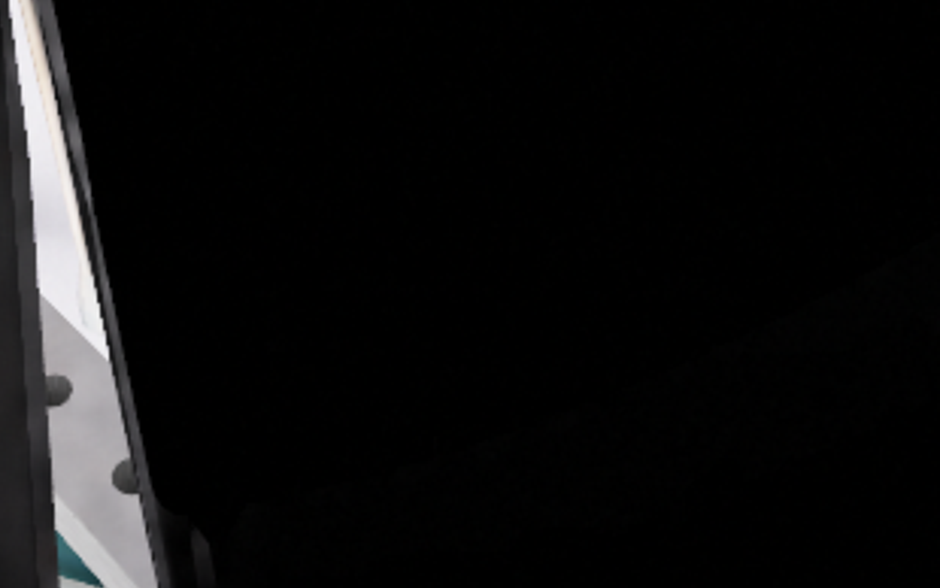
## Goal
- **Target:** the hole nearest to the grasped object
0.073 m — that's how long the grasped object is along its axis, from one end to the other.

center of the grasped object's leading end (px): [102, 327]
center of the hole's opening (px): [133, 476]
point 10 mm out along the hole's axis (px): [125, 438]
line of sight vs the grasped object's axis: 31.9 degrees
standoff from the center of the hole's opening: 31 mm
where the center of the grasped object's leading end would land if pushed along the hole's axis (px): [129, 460]
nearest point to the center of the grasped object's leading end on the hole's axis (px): [106, 344]
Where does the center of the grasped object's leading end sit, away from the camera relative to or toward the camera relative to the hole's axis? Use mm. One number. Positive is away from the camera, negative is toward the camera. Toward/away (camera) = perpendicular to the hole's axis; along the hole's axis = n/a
3
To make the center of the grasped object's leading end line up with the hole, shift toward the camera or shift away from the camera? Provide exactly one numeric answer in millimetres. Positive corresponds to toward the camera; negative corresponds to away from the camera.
3
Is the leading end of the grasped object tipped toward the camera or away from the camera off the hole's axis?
away
